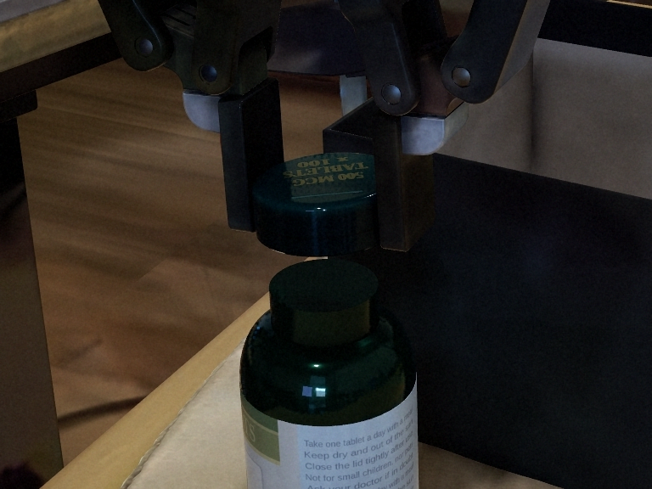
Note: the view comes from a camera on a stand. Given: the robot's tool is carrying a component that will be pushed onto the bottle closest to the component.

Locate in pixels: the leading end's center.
(330, 227)
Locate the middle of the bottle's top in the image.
(323, 284)
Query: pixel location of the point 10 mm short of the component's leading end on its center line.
(327, 192)
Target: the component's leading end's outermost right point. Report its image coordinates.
(405, 220)
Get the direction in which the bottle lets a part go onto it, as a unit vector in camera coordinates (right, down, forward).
[0.04, 0.88, 0.47]
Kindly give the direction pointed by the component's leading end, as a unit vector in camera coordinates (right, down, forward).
[0.09, 0.91, 0.39]
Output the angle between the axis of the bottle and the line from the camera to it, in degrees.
61°
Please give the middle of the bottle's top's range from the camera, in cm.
47.8 cm
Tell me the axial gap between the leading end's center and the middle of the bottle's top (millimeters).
24.2 mm
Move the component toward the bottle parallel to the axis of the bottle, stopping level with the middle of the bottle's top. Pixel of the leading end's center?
(334, 306)
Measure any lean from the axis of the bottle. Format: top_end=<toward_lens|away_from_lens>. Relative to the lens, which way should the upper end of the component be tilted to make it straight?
top_end=toward_lens
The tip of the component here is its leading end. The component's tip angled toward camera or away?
toward
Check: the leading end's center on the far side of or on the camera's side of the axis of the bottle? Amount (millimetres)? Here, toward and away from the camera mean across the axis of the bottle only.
camera's side, 12.2 mm
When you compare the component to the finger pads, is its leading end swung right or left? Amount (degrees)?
right, 2°
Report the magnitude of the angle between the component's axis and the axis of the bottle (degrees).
5°
